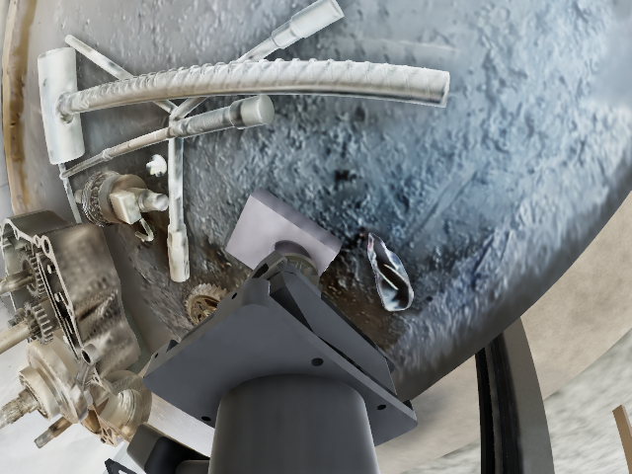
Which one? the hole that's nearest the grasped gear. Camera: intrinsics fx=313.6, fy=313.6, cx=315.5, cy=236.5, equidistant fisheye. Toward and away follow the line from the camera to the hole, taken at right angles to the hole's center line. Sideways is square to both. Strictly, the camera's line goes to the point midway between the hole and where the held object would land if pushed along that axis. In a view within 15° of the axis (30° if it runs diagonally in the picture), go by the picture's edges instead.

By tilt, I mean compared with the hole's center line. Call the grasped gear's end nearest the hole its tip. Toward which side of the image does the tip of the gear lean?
Left

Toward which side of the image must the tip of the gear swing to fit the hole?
Right

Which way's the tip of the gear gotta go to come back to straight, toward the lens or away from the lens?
Away

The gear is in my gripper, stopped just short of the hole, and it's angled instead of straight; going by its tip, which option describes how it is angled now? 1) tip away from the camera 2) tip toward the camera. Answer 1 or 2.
2
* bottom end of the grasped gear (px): (295, 270)
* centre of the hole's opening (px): (289, 260)
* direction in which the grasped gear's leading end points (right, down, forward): [0.17, -0.59, 0.79]
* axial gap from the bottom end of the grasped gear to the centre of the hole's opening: 7.9 mm
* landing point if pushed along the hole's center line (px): (299, 264)
